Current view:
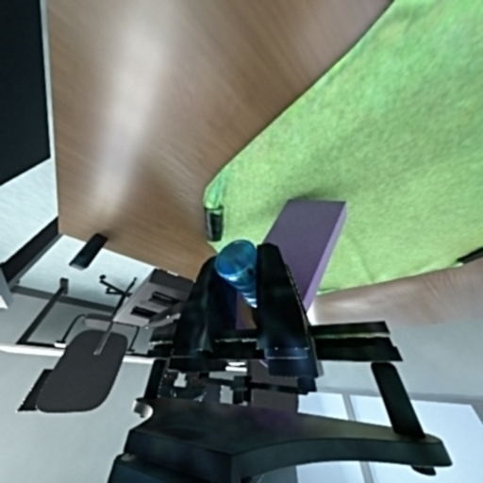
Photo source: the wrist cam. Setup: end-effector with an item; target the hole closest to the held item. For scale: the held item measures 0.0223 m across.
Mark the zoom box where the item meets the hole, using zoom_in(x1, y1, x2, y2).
zoom_in(210, 230, 320, 340)
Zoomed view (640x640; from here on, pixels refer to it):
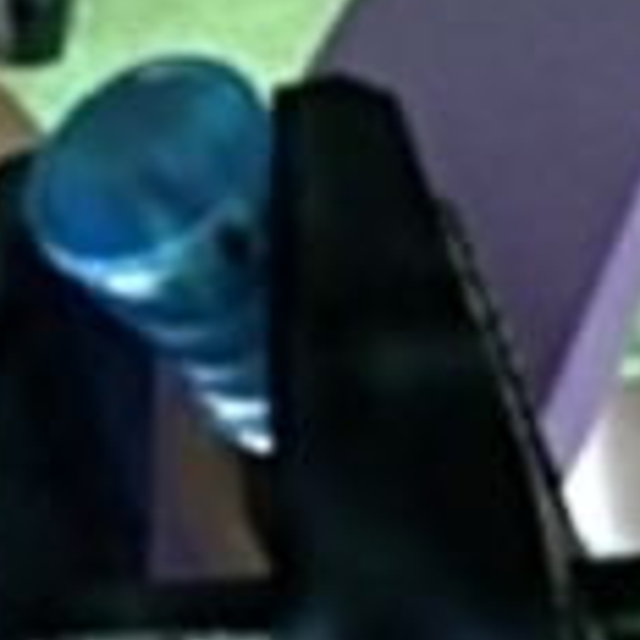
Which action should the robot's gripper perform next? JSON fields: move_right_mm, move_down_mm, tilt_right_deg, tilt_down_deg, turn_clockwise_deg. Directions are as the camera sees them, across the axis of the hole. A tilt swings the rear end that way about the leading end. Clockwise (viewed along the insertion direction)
{"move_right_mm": -1.8, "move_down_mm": 6.1, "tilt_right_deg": 0, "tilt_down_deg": 4, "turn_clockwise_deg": 0}
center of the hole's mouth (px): (309, 437)
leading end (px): (287, 344)
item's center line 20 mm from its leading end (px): (212, 245)
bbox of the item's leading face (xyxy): [192, 253, 389, 447]
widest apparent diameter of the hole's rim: 254 px
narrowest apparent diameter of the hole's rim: 232 px
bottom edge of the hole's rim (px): (321, 572)
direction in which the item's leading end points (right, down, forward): [0.42, 0.65, 0.63]
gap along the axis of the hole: 10.4 mm
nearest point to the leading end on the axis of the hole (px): (275, 403)
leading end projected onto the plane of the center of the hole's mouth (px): (319, 380)
